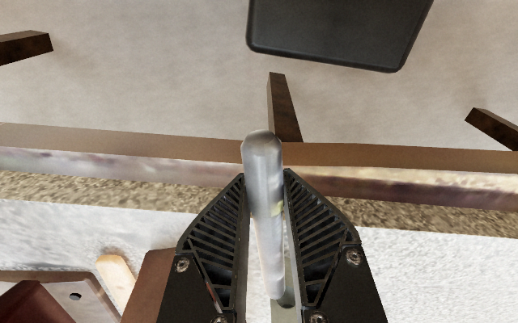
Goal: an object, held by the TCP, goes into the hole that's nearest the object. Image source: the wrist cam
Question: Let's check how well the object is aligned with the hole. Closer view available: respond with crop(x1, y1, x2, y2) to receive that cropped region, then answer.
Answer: crop(230, 213, 340, 323)
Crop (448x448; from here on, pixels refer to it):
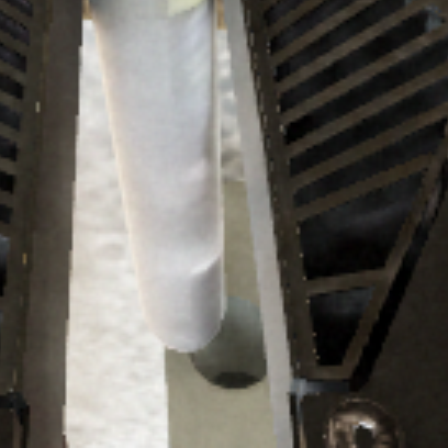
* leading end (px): [184, 313]
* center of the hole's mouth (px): [232, 341]
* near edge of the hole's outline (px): [237, 390]
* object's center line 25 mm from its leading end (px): [177, 248]
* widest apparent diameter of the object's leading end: 80 px
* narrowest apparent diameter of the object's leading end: 75 px
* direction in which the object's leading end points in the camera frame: [0.09, 0.78, 0.62]
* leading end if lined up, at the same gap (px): [230, 310]
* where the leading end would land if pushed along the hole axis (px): [187, 344]
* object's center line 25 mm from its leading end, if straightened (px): [176, 239]
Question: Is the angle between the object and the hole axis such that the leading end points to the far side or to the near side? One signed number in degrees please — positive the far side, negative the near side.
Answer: +4
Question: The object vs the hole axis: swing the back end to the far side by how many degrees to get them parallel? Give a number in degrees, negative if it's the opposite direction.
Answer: +4
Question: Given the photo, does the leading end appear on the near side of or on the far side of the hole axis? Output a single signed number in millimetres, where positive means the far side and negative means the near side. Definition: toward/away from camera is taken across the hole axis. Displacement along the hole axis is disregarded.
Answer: -0.1
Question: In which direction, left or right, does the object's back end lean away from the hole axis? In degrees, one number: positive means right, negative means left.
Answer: 0
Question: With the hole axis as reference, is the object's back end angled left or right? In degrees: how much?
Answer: 0°
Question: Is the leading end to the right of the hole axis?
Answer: no
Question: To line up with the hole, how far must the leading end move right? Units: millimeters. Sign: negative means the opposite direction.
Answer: +8.8
